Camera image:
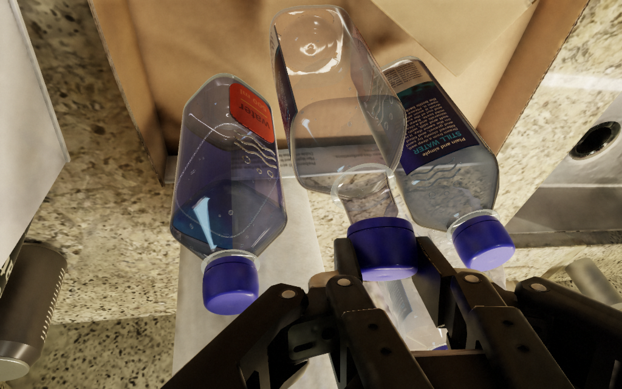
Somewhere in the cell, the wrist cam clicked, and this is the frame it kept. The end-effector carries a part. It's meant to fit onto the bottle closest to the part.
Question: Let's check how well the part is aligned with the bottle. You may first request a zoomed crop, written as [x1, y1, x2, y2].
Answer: [310, 170, 430, 290]
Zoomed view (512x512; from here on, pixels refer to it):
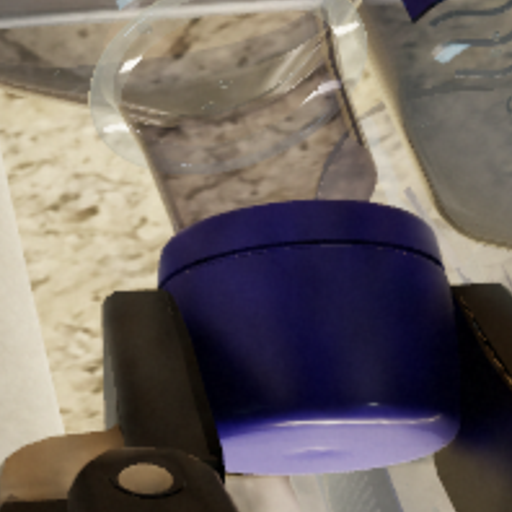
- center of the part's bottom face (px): (295, 244)
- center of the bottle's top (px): (274, 202)
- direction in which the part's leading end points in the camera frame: [-0.02, -0.92, 0.40]
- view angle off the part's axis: 72°
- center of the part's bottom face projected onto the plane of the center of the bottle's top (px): (278, 199)
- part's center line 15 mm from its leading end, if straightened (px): (340, 362)

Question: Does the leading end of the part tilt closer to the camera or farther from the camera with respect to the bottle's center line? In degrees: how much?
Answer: 15° closer

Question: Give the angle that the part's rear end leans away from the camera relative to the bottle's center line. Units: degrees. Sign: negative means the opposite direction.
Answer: 15
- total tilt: 21°
